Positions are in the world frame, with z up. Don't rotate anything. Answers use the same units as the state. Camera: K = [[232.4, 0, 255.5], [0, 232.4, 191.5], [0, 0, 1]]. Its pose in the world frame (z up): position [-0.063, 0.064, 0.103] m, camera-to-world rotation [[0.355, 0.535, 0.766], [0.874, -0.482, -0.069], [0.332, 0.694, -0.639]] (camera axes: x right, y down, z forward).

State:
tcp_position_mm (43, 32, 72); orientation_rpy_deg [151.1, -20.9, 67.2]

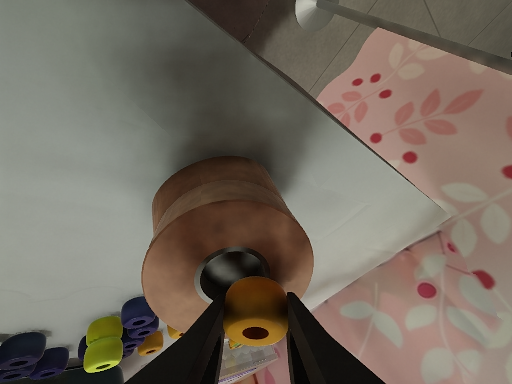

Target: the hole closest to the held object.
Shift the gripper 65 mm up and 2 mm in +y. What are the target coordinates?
(43, 34, 137)

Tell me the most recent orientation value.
[151.1, -20.9, 67.2]

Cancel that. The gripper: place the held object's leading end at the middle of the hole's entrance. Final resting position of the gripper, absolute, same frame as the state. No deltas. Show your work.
Now at (43, 32, 72)
Move by (-8, -6, -7)
x: 43 - 8 = 35
y: 32 - 6 = 26
z: 72 - 7 = 65
Answer: (35, 26, 65)
